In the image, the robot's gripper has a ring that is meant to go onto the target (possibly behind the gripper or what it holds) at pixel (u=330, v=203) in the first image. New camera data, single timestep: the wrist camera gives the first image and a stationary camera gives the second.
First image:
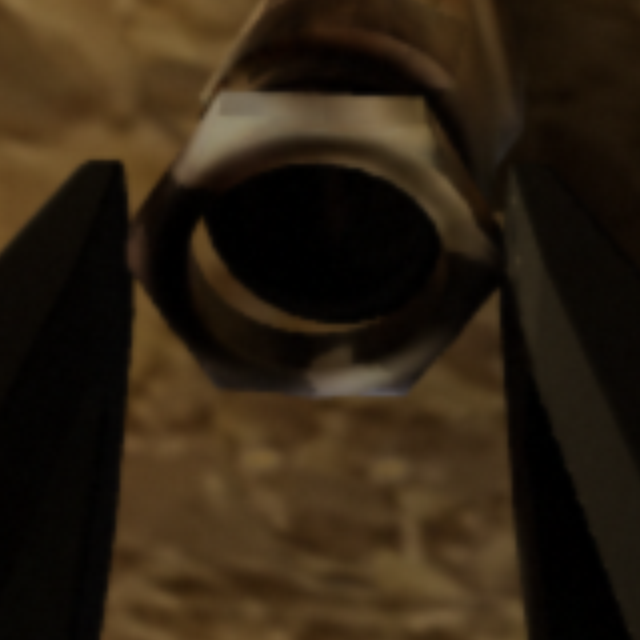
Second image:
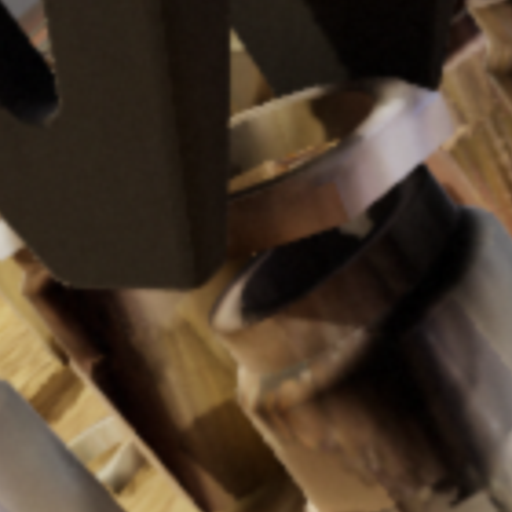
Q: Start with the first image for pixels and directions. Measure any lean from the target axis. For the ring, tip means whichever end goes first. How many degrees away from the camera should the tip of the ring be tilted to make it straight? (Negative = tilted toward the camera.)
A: 10°

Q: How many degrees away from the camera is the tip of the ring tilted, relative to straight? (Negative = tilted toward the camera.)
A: -10°

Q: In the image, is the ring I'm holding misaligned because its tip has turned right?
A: No

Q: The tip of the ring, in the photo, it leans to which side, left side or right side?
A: left
